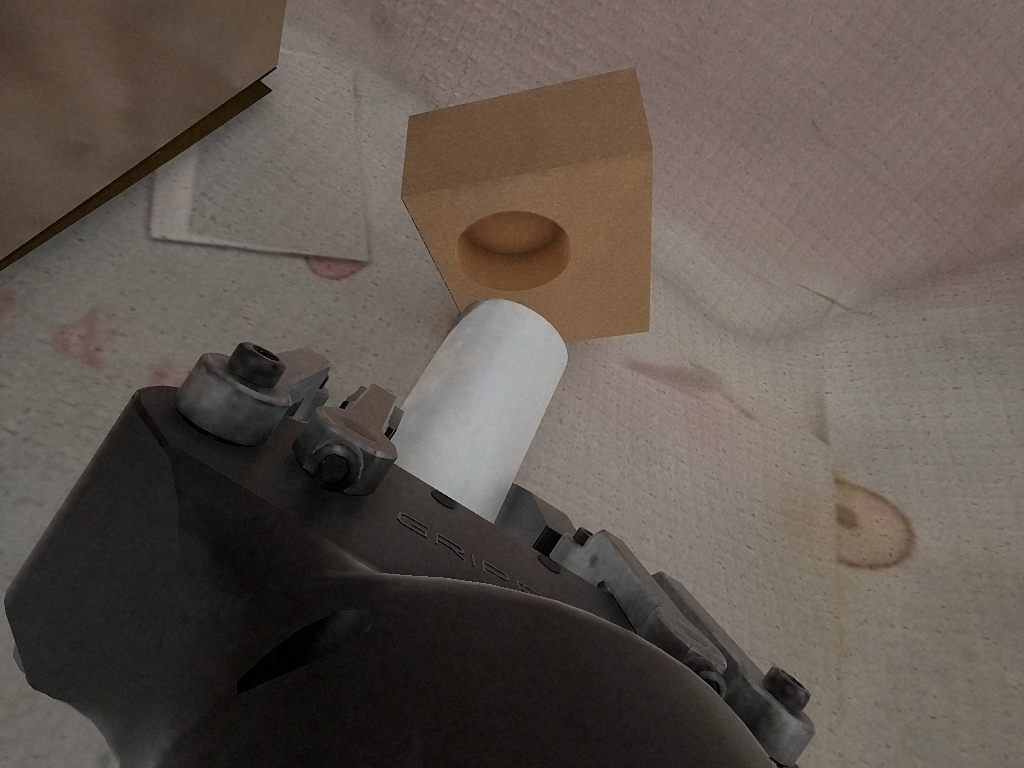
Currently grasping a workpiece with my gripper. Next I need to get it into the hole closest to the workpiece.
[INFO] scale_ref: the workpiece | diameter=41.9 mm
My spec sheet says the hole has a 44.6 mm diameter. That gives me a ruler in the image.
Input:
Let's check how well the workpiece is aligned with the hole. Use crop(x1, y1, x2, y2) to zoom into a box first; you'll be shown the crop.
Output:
crop(280, 120, 730, 570)
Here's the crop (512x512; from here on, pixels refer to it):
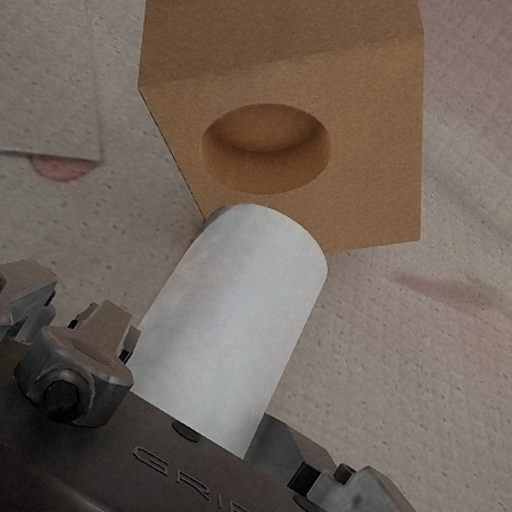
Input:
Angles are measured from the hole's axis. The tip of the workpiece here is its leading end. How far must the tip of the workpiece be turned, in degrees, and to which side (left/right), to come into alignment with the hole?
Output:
24 degrees, left
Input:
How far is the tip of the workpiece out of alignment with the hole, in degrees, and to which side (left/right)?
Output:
24 degrees, right
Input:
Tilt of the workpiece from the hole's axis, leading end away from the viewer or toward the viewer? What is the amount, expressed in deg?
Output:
Away, 8 degrees
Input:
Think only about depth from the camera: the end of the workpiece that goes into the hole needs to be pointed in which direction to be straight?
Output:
Toward the camera
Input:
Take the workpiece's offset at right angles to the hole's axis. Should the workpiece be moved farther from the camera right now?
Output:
No
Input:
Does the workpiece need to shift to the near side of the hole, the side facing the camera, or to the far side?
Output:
near
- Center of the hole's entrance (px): (265,153)
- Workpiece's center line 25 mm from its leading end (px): (232,312)
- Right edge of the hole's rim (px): (332,151)
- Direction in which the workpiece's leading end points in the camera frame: [0.39, -0.75, 0.53]
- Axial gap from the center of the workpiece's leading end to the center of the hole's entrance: 36 mm
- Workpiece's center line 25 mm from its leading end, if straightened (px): (267,323)
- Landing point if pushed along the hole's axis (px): (262,164)
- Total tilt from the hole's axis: 25 degrees
